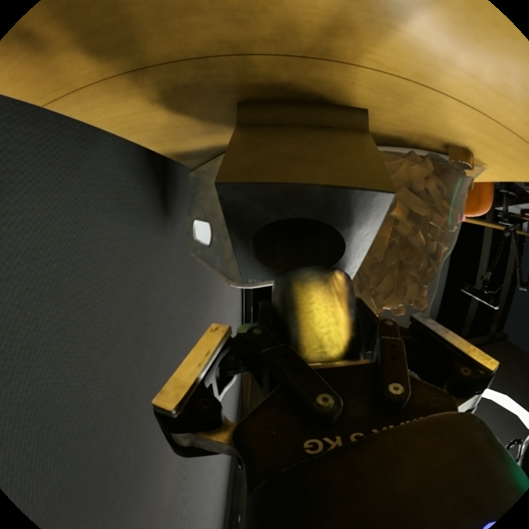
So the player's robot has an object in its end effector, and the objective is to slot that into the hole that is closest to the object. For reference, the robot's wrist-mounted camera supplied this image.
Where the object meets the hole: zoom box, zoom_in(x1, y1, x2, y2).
zoom_in(150, 130, 410, 390)
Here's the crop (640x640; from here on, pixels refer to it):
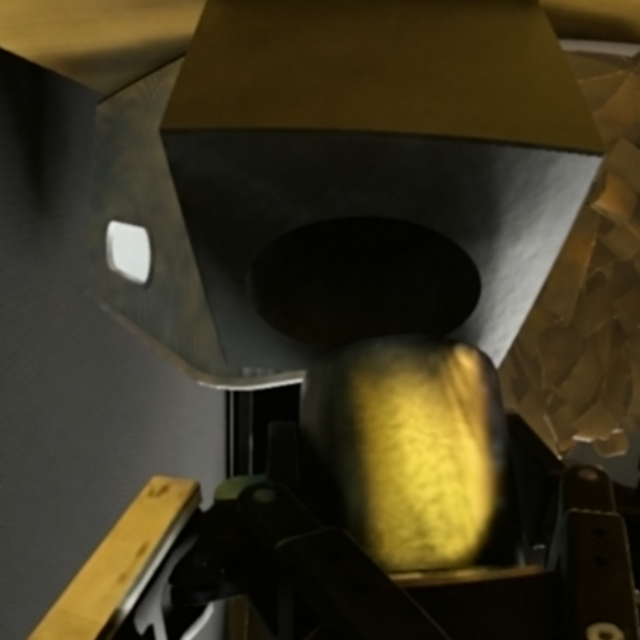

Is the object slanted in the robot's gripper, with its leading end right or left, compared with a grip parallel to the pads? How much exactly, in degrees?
right, 1 degree

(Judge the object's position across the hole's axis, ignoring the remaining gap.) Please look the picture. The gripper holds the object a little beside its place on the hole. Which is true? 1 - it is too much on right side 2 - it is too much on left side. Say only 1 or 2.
1

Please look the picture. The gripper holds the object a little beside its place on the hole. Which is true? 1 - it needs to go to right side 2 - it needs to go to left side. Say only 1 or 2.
2

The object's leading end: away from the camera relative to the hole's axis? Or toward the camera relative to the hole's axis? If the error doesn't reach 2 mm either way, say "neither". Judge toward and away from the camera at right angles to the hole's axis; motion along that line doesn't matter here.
away

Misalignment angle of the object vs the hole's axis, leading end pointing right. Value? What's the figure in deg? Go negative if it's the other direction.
-4

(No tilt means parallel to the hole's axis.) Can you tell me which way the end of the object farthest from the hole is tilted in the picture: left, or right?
Right

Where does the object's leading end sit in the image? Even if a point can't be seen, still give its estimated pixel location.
(398, 377)

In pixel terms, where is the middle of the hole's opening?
(363, 296)

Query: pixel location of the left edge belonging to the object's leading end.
(301, 382)

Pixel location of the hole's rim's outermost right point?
(482, 296)

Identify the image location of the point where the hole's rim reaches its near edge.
(358, 216)

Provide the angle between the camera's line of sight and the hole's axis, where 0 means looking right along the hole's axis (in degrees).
56 degrees

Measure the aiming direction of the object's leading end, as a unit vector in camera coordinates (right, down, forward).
[0.01, -0.88, 0.48]

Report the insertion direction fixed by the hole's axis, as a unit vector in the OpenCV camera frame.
[0.09, -0.86, 0.50]

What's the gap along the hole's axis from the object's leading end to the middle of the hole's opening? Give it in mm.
7.8 mm

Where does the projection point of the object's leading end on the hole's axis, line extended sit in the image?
(363, 323)

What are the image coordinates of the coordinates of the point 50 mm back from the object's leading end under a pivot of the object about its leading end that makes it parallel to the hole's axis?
(396, 551)

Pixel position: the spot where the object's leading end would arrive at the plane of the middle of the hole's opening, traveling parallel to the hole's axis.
(398, 353)
